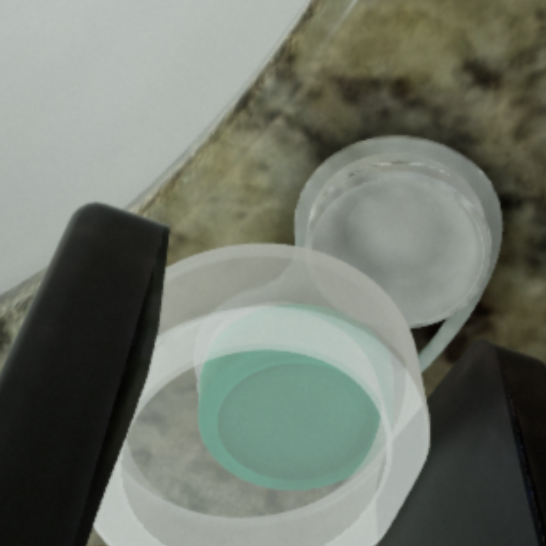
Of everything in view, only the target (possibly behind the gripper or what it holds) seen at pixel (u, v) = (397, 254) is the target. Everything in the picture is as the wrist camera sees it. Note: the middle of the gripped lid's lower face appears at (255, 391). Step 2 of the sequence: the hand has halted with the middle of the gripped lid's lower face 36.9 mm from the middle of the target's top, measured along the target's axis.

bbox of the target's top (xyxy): [304, 171, 491, 330]
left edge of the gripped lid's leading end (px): (82, 393)
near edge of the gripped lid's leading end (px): (263, 241)
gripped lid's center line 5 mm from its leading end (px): (256, 430)
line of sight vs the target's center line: 34°
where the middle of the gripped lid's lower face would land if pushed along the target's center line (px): (301, 196)
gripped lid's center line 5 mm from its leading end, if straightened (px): (245, 434)
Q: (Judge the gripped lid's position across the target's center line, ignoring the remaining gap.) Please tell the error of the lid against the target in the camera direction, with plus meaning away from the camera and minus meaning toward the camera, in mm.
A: -7.8 mm
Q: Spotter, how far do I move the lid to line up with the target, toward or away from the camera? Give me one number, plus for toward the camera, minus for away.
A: -7.8 mm
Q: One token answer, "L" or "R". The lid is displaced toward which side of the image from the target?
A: L
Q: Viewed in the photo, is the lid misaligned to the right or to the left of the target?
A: Left
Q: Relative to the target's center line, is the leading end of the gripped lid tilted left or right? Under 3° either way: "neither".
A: left
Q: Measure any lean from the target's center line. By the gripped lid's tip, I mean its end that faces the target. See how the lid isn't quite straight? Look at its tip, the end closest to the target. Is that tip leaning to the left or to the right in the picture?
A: Left
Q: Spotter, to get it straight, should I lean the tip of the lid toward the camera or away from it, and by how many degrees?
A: Toward the camera, 6°
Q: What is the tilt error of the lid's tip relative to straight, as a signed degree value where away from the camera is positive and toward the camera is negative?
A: +6°
